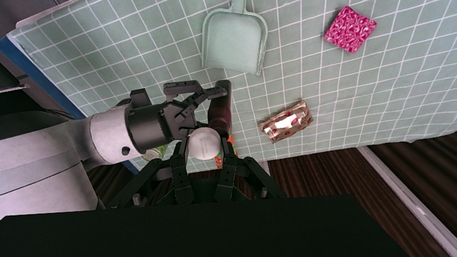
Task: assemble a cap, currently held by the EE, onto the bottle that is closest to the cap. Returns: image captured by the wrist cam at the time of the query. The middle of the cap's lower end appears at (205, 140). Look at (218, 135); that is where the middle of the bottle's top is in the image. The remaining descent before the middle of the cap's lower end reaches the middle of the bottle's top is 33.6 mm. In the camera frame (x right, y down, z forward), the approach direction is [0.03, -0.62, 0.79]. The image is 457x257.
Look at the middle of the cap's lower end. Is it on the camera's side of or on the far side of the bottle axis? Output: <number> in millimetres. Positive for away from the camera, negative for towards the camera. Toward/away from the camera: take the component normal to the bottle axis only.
-17.0

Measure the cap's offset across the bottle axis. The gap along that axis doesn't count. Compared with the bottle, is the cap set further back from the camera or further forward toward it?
Further forward

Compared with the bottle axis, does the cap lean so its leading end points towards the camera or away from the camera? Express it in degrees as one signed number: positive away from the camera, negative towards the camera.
12

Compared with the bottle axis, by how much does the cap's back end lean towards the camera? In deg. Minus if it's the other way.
12

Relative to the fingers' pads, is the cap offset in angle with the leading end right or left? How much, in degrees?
right, 1 deg

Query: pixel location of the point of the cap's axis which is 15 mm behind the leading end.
(204, 147)

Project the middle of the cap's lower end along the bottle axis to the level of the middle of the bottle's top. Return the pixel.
(208, 125)
